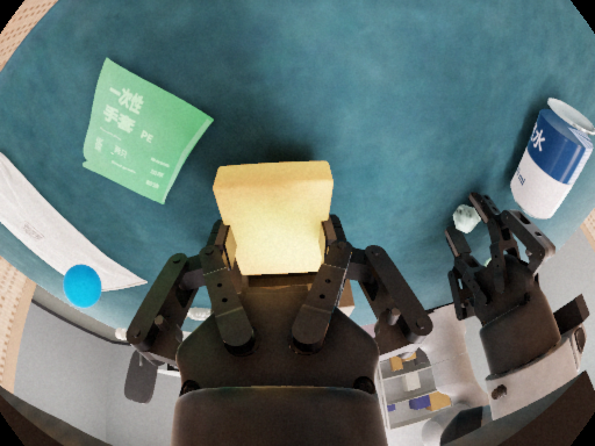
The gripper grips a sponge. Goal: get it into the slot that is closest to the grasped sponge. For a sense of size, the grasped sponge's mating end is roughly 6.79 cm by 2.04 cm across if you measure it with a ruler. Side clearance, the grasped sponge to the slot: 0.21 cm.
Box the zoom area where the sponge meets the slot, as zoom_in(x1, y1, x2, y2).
zoom_in(160, 120, 370, 330)
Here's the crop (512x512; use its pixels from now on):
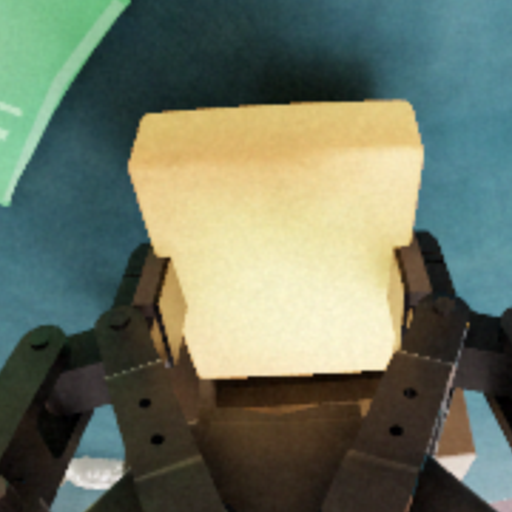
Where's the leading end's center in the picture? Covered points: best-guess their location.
[293, 351]
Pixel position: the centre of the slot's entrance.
[295, 375]
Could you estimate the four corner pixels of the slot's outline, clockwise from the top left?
[201, 352], [387, 340], [396, 397], [199, 410]
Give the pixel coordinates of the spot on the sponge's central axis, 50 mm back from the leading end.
[281, 264]
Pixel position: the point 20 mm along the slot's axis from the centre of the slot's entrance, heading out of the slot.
[292, 348]
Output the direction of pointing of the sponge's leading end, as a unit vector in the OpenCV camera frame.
[0.01, 0.64, 0.77]
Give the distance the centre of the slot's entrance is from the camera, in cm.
22.3 cm
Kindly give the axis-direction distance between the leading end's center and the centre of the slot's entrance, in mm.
13.6 mm
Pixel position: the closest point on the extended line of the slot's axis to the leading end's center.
[293, 357]
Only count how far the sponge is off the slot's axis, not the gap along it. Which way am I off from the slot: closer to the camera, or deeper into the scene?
Deeper into the scene.
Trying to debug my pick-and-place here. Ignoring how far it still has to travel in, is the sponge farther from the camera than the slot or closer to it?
Farther
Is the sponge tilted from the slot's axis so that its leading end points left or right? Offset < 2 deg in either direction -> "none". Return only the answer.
none
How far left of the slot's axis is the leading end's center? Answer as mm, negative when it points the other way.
-0.4
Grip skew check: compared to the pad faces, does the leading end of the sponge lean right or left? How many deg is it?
Right, 0.8 deg
